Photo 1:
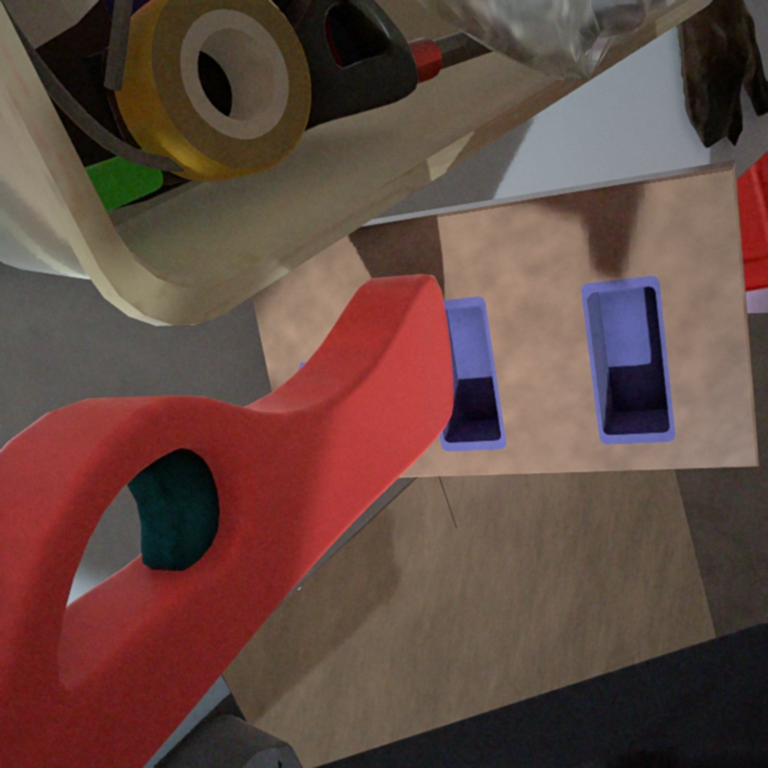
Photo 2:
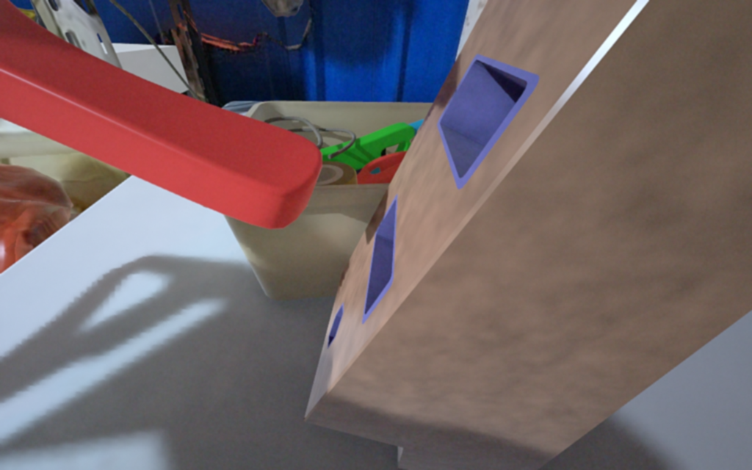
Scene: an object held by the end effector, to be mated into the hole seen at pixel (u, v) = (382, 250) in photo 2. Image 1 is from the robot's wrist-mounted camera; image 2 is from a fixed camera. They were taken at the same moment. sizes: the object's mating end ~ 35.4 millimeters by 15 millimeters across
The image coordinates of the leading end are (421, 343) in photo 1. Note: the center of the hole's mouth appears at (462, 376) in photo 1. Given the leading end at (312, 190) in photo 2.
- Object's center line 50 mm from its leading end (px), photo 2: (145, 117)
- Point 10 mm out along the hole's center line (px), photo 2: (350, 237)
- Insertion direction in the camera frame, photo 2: [0.91, 0.37, 0.18]
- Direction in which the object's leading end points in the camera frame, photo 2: [0.90, 0.39, 0.21]
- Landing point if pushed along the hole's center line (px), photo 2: (385, 221)
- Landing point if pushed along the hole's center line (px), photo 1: (453, 320)

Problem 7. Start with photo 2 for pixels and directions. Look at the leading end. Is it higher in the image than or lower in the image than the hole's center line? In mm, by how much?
Higher, 8.7 mm

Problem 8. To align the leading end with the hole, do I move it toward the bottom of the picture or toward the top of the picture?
Down

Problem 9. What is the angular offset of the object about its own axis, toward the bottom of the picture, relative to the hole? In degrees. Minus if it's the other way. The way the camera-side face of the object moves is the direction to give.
+3

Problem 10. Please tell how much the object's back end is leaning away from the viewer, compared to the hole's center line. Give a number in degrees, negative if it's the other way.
-1

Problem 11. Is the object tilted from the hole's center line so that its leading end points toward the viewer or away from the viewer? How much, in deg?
Away, 1°

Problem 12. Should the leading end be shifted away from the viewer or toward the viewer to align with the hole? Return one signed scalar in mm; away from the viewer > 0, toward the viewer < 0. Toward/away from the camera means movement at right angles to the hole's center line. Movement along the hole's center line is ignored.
-12.3

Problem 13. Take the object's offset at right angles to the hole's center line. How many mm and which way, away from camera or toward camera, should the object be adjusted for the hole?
12.3 mm toward the camera.

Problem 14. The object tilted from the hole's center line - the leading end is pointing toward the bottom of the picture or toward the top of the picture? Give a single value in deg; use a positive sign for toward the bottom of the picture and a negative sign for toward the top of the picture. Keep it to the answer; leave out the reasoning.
+1

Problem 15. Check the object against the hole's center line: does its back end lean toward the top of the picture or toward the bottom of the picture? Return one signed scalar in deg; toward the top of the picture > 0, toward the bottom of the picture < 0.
+1
